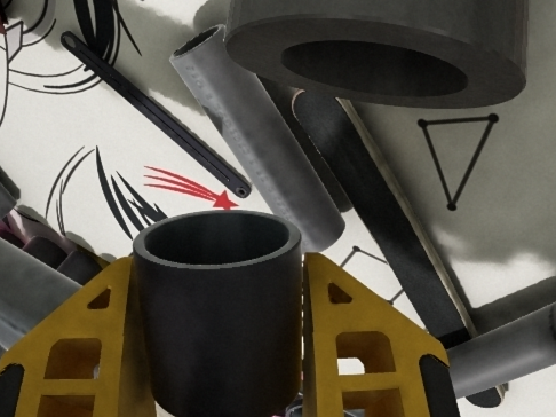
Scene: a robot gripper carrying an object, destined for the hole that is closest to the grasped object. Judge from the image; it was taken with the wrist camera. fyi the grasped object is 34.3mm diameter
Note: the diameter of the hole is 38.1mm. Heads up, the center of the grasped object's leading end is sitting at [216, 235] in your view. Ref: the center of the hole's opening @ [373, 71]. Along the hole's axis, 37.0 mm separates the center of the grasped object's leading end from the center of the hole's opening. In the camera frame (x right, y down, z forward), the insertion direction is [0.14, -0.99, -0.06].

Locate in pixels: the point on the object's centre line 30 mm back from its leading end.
[224, 361]
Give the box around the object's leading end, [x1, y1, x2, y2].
[132, 208, 301, 269]
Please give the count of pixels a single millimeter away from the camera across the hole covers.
1.4
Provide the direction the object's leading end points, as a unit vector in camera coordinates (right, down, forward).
[-0.05, -0.93, -0.37]
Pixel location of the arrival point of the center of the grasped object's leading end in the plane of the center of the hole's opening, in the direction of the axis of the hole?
[242, 57]
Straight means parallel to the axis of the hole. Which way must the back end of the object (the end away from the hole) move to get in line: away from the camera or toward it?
Toward it
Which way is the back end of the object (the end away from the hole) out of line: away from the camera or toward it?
Away from the camera
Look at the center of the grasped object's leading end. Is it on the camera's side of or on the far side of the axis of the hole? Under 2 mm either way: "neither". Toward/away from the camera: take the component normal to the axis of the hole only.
far side
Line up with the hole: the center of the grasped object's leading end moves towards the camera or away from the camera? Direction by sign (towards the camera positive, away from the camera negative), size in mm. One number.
3.1
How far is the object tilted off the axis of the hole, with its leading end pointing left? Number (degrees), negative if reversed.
9
